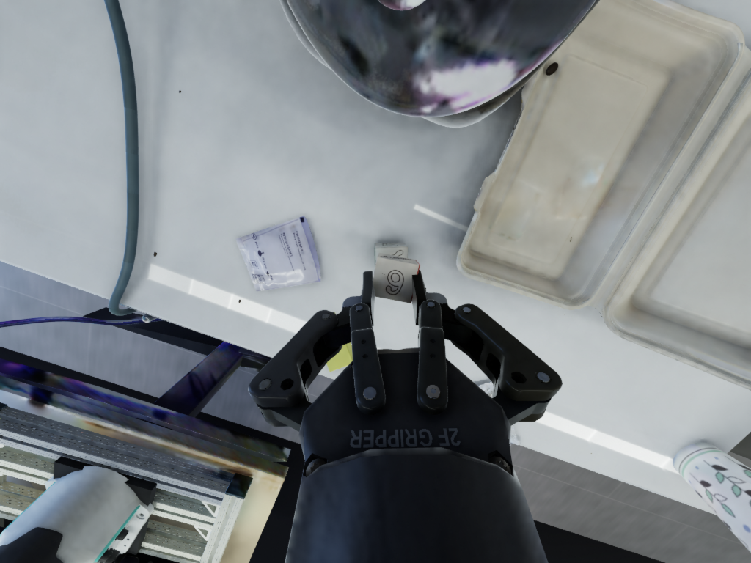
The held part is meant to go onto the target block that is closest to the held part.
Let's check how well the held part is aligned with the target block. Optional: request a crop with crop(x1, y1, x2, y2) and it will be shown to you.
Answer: crop(340, 220, 440, 320)
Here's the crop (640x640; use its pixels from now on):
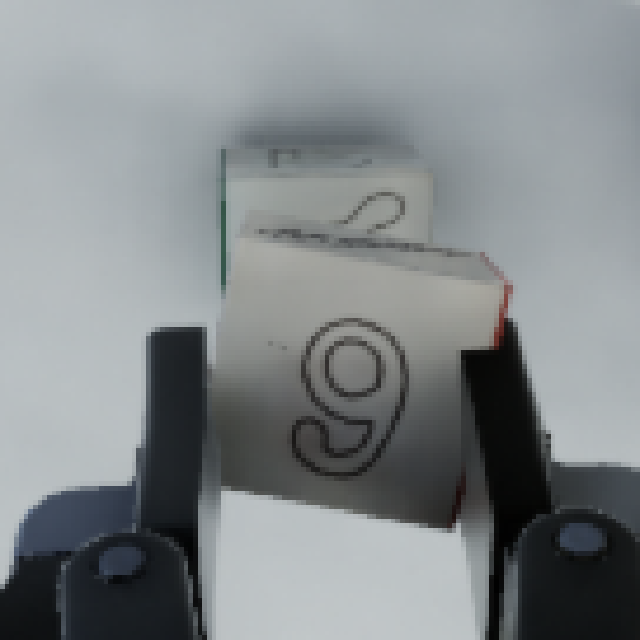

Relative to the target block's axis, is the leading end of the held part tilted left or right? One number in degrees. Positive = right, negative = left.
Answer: 1

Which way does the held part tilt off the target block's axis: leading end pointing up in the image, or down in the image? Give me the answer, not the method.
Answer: Down

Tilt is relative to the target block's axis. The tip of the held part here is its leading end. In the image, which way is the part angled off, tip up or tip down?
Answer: Tip down

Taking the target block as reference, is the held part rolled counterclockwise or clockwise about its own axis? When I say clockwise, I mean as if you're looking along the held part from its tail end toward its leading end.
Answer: Clockwise

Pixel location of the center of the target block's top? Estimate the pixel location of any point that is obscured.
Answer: (327, 272)

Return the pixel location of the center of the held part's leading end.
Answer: (340, 340)

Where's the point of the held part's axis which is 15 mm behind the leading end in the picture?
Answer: (345, 361)

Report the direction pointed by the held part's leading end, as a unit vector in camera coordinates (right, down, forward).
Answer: [0.03, -0.20, 0.98]

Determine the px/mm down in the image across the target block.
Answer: 6.6

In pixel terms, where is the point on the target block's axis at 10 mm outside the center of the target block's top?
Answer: (330, 288)

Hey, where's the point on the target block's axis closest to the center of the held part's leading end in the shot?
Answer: (339, 334)

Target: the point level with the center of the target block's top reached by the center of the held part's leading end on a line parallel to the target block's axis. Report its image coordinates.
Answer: (328, 277)

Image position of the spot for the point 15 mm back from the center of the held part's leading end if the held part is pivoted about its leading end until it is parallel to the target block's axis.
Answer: (347, 373)

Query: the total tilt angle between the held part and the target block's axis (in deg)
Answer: 6
